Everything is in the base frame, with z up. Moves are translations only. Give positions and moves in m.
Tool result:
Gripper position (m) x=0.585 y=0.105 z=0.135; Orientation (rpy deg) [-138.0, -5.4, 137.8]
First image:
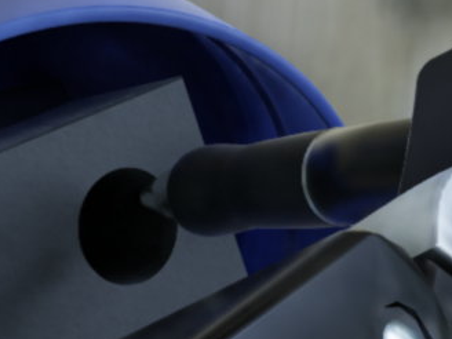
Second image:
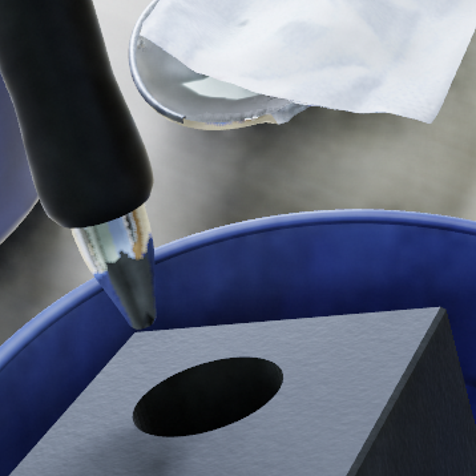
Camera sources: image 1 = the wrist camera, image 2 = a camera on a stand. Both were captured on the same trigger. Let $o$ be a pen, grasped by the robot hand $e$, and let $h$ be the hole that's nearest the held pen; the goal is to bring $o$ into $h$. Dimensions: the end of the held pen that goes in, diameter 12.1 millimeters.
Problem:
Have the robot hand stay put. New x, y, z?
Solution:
x=0.585 y=0.105 z=0.135
